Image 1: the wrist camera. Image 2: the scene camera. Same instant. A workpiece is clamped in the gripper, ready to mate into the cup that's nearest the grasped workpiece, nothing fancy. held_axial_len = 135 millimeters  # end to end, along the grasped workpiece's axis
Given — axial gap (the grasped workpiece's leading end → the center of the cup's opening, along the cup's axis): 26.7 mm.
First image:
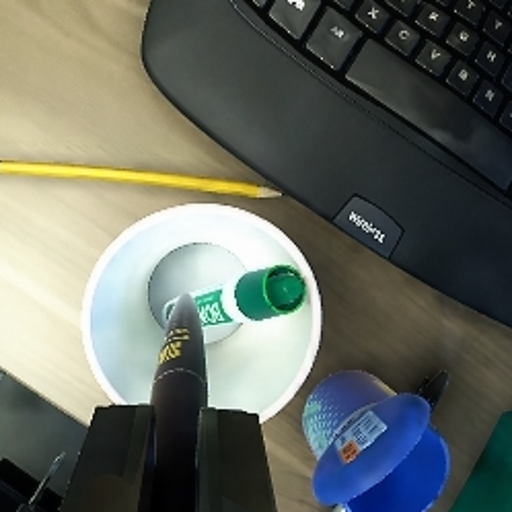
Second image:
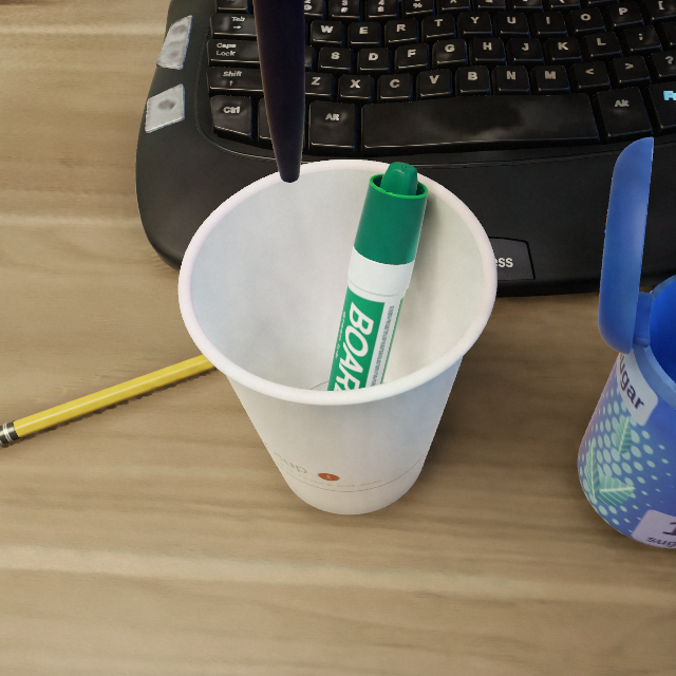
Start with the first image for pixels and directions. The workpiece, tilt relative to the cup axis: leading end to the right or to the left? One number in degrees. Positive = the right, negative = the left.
0

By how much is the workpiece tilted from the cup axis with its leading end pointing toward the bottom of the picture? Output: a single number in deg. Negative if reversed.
-8

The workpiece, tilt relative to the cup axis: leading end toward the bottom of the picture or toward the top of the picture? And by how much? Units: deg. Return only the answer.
8 deg up

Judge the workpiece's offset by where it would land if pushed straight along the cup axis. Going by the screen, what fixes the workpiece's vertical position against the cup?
Bring it lower

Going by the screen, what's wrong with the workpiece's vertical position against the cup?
It's high

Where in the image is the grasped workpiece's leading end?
[186, 301]

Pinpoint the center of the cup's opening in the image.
[202, 325]

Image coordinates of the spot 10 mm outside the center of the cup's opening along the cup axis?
[202, 330]

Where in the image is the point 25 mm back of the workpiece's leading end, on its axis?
[184, 324]

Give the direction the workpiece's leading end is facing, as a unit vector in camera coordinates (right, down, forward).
[0.08, -0.31, 0.95]

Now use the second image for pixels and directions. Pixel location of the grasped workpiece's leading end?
[289, 175]

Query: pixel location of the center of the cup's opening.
[336, 265]

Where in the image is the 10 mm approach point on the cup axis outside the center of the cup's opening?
[334, 240]

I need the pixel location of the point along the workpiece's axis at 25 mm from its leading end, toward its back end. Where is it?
[285, 100]

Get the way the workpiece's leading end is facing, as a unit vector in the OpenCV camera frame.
[-0.01, 0.50, 0.87]

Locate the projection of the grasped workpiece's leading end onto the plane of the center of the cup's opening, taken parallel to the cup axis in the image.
[299, 246]

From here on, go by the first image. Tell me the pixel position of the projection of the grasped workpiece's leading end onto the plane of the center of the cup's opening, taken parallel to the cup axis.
[187, 292]

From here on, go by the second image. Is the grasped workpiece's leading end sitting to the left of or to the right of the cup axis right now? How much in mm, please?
9.9 mm left

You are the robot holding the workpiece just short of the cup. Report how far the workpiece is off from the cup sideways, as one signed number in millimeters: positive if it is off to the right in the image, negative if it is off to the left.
-9.9 mm

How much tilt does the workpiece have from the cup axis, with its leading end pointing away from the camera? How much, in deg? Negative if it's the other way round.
+7

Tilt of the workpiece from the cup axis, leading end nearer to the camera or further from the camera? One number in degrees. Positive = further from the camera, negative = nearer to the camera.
+7
